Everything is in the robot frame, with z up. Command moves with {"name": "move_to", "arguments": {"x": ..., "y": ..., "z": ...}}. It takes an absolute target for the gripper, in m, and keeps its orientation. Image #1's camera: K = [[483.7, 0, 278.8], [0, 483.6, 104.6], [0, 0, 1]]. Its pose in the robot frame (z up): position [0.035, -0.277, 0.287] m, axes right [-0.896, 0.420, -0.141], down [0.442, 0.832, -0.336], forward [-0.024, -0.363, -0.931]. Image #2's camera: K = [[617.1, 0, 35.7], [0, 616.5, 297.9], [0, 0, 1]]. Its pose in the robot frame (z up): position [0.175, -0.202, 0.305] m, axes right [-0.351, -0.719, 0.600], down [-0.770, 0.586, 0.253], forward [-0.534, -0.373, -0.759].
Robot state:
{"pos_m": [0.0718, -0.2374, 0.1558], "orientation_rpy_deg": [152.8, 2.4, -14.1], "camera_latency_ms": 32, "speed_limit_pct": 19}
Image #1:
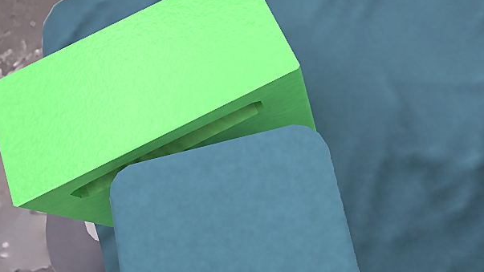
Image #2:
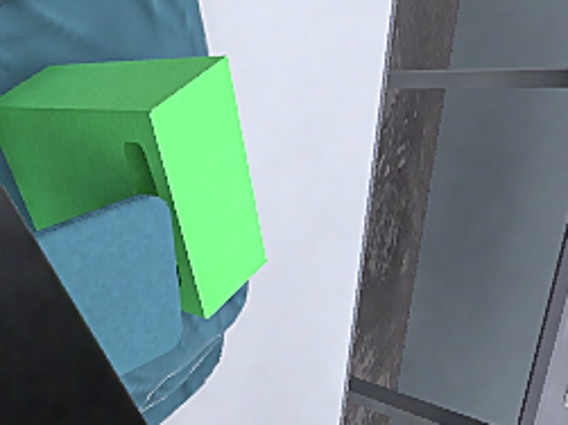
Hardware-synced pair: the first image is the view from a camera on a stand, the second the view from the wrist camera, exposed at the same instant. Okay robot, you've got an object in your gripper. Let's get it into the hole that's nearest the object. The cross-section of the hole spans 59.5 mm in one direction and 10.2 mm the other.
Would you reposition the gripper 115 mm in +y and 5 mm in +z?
{"name": "move_to", "arguments": {"x": 0.0718, "y": -0.1224, "z": 0.1608}}
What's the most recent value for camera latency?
32 ms
